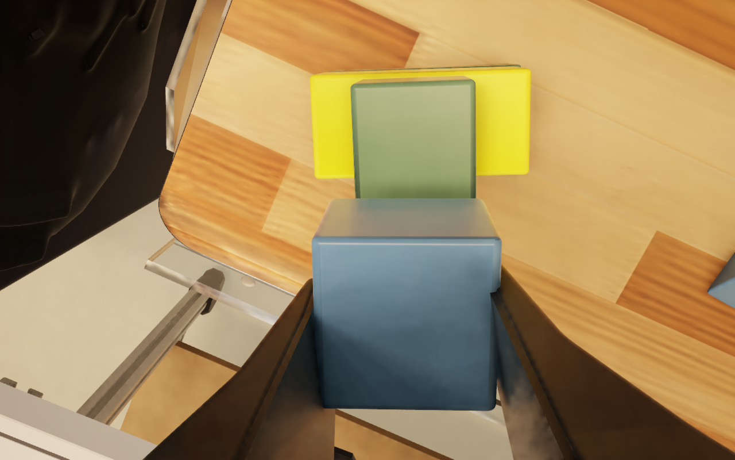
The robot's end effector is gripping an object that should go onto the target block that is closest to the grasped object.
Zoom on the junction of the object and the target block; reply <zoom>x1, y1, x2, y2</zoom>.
<zoom>180, 10, 590, 420</zoom>
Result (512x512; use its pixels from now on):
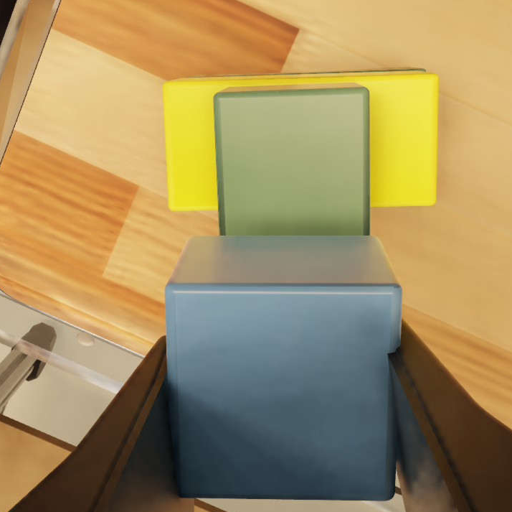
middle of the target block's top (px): (292, 168)
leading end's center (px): (282, 325)
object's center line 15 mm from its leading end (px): (282, 358)
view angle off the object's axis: 18°
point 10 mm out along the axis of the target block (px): (292, 175)
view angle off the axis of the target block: 7°
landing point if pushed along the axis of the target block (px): (284, 271)
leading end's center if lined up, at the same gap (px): (292, 198)

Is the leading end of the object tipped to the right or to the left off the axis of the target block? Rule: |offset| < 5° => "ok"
ok

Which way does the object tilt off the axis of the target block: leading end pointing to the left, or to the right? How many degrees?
left, 1°

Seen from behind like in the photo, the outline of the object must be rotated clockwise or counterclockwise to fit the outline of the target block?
counterclockwise

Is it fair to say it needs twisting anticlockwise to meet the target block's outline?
Yes

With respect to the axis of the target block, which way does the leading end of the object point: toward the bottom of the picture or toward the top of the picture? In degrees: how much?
up, 1°

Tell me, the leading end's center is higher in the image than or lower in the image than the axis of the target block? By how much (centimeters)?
lower, 2.01 cm

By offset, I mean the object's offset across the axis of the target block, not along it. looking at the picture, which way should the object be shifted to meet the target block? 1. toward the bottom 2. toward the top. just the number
2
